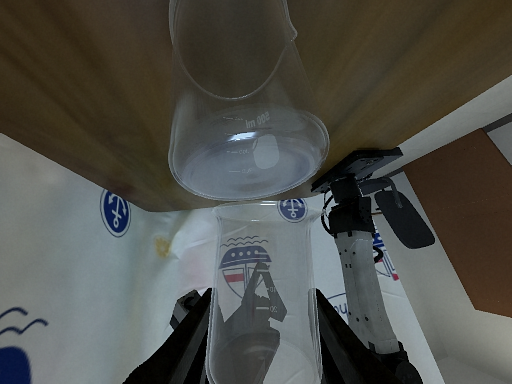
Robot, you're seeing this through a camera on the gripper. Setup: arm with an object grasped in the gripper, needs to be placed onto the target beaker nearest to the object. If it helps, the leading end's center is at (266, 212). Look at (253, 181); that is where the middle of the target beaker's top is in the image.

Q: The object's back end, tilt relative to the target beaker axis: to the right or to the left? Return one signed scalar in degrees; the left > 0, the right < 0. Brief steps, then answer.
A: Leading end at (266, 212)
50 mm back along its center line: (267, 314)
If it were straight, that would be at (285, 313)
The difference has a component of 17.8 px to the left
At about 2.07 px/mm, that's 17.8 / 2.07 = 8.6 mm
Its back end leans asin(8.6 / 50) = 10° that way, so its leading end points to the right
Final answer: 10

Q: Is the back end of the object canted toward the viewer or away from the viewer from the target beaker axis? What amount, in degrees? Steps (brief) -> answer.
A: If it were straight, the object would be seen about 79° from end-on
It's seen about 79° from end-on
Its back end leans 79 - 79 = 0°
Final answer: 0°

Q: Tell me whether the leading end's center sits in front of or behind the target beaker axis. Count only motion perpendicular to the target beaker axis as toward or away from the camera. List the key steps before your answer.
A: Leading end at (266, 212), target beaker at (253, 181)
Gap along the axis ≈ 17.9 mm
Pushed straight on, it lands at (261, 184)
Its miss has a component of 4.7 px away from the viewer
Scale that way ≈ 0.63 px/mm
Offset = 4.7 / 0.63 = 7.5 mm
Final answer: Behind

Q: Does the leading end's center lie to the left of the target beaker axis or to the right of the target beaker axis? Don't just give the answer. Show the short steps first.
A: Leading end at (266, 212), target beaker at (253, 181)
Gap along the axis ≈ 17.9 mm
Pushed straight on, it lands at (261, 184)
Its miss has a component of 7.2 px to the right
Scale that way ≈ 1.67 px/mm
Offset = 7.2 / 1.67 = 4.3 mm
Final answer: Right

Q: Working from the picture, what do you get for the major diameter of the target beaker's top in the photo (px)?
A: 144 px

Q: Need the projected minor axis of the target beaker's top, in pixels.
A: 61 px

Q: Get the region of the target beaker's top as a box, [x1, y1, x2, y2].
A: [181, 136, 323, 201]

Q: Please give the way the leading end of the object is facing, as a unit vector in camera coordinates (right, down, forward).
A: [0.02, -0.95, 0.31]
